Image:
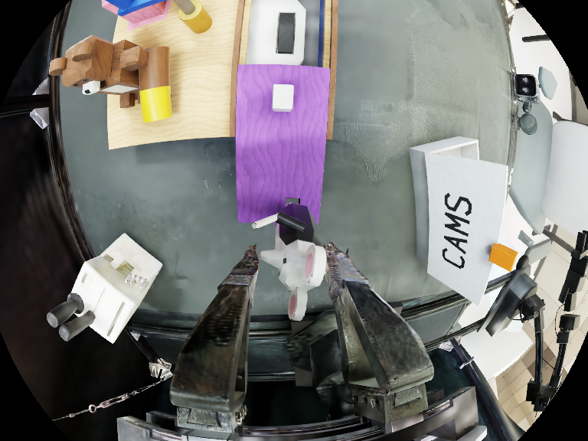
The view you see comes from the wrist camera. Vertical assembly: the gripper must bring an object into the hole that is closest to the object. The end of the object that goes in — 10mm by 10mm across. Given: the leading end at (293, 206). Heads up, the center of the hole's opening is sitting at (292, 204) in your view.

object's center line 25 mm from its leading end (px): (295, 220)
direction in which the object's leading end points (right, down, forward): [-0.06, -0.47, 0.88]
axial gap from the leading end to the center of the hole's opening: 9.2 mm
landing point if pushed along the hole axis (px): (292, 202)
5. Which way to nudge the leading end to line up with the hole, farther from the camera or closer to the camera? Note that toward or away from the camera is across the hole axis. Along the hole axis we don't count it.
farther
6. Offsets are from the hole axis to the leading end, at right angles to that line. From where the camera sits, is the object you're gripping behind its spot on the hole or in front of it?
In front
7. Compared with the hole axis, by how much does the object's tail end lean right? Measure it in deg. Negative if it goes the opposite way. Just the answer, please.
-1
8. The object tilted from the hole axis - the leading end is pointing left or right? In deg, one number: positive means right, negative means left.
+1
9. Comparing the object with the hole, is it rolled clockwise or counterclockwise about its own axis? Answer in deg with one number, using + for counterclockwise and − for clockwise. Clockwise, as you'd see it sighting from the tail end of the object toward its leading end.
-12
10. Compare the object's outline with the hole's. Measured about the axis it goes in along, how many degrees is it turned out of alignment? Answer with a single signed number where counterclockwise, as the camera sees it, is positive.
-12 degrees
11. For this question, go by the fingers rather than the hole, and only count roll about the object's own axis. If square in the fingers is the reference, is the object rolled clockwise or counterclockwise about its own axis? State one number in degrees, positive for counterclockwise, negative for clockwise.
-12
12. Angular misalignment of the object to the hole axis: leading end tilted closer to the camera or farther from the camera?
closer
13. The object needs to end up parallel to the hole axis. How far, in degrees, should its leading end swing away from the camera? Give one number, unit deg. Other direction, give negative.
+4
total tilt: 4 deg
